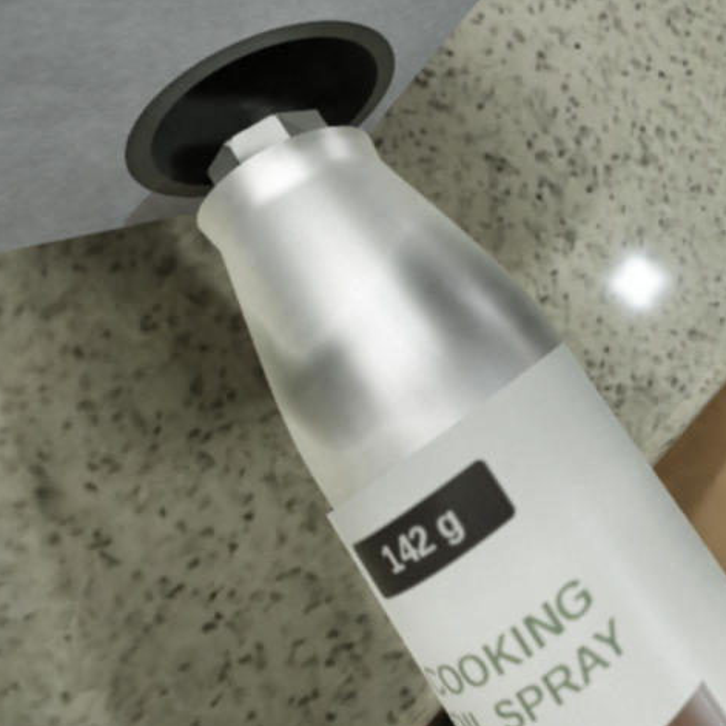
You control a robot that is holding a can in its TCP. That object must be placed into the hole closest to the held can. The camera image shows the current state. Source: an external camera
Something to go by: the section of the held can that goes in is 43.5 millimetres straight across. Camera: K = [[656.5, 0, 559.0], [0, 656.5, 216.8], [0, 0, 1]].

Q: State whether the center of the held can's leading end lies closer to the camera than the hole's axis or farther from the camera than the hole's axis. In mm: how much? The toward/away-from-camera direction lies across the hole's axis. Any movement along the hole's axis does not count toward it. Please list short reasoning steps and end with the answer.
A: Leading end at (270, 148), hole at (274, 117)
Gap along the axis ≈ 3.2 mm
Pushed straight in, it lands at (262, 136)
Its miss has a component of 12.2 px farther from the camera
Scale that way ≈ 2.33 px/mm
Offset = 12.2 / 2.33 = 5.2 mm
Final answer: farther, 5.2 mm

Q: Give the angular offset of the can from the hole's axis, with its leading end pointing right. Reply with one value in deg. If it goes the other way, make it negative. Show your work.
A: Leading end at (270, 148)
50 mm back along its center line: (402, 348)
If it were straight, that would be at (397, 352)
The difference has a component of 5.6 px right
At about 5.32 px/mm, that's 5.6 / 5.32 = 1.1 mm
Its tail end leans asin(1.1 / 50) = 1° that way, so its leading end points left
Final answer: -1

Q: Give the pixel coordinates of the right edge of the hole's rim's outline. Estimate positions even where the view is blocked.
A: (379, 65)

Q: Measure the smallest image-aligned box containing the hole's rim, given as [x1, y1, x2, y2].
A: [151, 37, 377, 185]

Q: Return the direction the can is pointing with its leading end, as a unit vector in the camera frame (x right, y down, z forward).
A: [-0.58, -0.80, 0.14]

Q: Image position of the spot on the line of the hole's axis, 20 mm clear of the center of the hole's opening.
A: (325, 197)
